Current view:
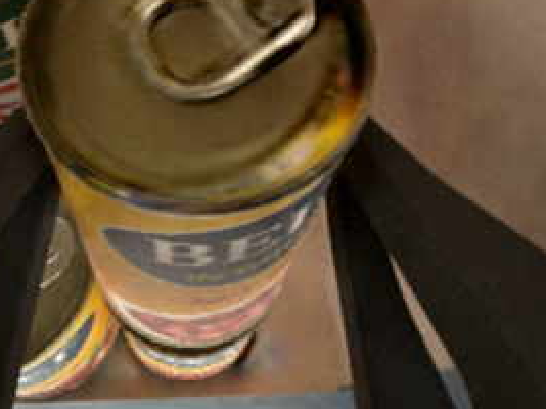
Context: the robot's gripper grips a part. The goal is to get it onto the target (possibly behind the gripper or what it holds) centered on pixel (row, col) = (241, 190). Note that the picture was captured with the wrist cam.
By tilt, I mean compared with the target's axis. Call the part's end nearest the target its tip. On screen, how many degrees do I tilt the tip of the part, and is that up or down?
3°, up
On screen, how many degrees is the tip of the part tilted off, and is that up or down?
3°, down
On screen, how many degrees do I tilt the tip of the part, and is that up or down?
3°, up
